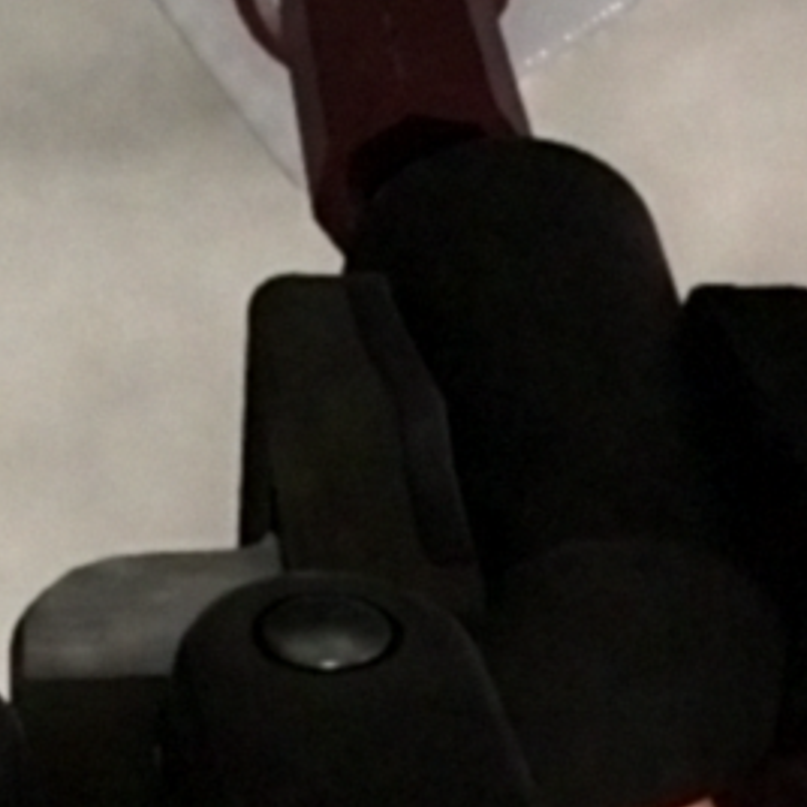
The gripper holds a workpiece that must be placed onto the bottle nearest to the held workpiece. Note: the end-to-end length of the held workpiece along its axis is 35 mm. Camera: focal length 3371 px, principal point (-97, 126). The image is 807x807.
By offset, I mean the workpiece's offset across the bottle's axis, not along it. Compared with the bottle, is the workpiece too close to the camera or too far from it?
Too far

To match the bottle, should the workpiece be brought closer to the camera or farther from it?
Closer

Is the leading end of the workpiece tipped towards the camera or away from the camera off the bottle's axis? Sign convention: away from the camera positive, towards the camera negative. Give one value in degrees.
-3.9

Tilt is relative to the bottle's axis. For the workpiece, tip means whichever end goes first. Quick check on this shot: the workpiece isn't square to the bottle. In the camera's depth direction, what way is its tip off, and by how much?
Toward the camera, 3.9°

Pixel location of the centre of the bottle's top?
(427, 191)

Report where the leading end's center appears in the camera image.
(500, 270)

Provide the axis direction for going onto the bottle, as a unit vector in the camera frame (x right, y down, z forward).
[0.03, -0.44, 0.90]

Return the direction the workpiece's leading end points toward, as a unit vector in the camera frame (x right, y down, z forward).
[0.02, -0.50, 0.87]

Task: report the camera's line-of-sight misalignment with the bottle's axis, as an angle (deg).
27.8°

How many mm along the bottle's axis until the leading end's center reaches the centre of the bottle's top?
7 mm

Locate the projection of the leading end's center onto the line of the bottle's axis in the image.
(441, 253)
